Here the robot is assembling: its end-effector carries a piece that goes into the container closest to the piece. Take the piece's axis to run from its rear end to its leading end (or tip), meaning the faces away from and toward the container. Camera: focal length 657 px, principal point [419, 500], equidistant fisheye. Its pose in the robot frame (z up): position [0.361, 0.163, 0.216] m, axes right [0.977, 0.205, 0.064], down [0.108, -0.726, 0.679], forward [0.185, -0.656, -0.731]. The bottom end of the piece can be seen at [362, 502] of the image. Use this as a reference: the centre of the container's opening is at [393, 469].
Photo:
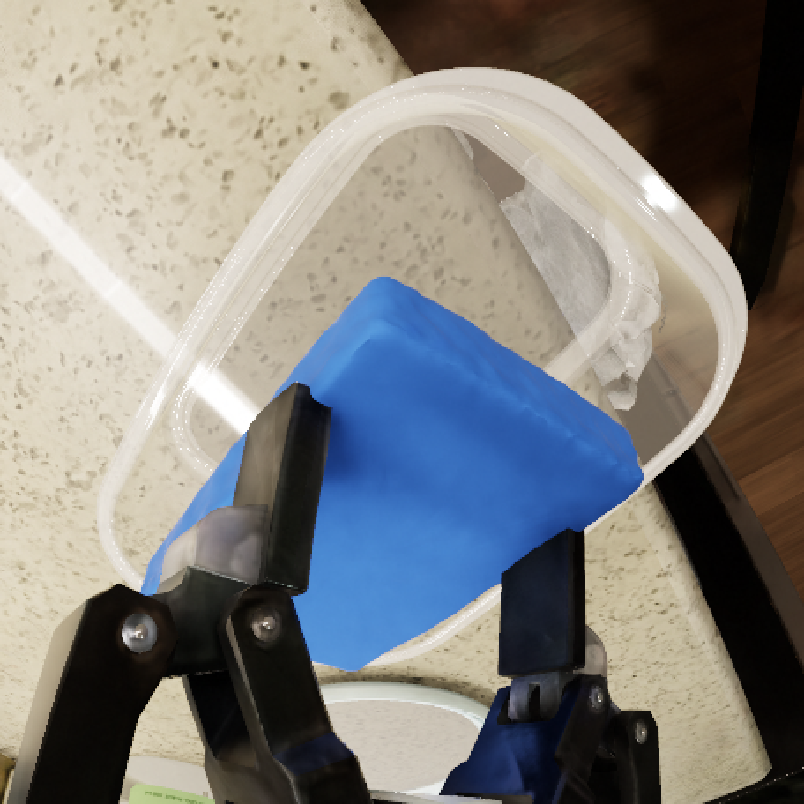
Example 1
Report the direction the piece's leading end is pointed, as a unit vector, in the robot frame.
[-0.04, 0.14, -0.99]
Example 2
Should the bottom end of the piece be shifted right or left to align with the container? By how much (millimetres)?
8 mm right
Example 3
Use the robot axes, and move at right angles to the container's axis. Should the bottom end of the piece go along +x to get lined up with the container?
Yes
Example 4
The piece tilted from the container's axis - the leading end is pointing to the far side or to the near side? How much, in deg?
8° to the near side
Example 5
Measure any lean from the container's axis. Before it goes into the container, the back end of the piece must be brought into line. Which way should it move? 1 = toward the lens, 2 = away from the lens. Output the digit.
1
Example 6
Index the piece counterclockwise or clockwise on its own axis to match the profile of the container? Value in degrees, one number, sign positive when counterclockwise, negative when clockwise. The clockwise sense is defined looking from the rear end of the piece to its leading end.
0
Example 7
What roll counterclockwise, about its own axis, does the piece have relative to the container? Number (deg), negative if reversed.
0
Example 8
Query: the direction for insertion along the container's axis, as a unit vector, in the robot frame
[0.00, 0.00, -1.00]
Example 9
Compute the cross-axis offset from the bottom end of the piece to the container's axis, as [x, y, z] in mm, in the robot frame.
[8.0, 1.2, 0.0]
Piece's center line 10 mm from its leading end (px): [363, 534]
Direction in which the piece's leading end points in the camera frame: [-0.08, -0.77, 0.63]
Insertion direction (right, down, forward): [-0.06, -0.68, 0.73]
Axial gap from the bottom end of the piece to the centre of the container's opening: 13 mm
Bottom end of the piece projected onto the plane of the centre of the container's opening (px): [362, 469]
